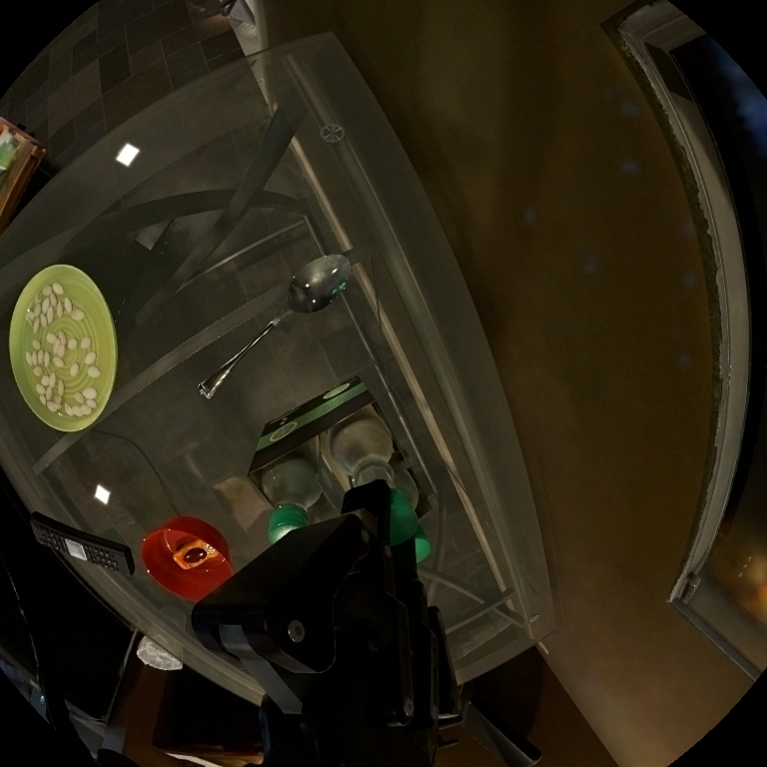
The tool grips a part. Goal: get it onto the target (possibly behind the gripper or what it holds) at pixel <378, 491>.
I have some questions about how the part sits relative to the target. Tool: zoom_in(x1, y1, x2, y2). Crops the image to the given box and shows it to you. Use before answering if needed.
zoom_in(330, 440, 430, 540)
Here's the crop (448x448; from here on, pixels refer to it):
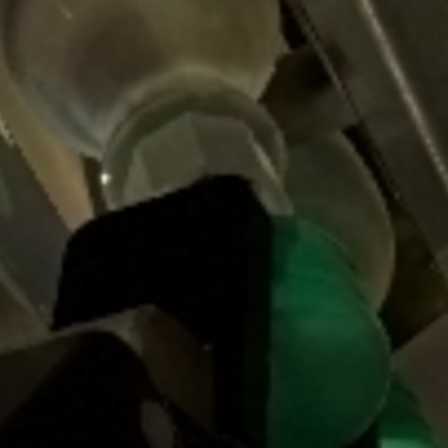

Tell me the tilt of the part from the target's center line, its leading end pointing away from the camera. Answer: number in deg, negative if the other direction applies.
-4

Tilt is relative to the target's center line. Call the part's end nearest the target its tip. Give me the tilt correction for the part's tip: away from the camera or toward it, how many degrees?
Away from the camera, 4°

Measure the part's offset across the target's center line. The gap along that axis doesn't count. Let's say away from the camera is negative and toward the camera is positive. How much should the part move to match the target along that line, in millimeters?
-5 mm

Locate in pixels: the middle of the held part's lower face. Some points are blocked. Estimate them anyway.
[246, 300]

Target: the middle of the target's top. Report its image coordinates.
[218, 229]

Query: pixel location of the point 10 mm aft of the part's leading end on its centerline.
[266, 356]

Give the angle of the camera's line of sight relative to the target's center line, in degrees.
34

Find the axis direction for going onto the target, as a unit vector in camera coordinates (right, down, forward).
[-0.21, -0.23, 0.95]

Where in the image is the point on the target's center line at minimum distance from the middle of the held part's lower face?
[257, 331]

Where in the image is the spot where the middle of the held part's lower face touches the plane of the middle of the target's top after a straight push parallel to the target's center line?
[207, 200]
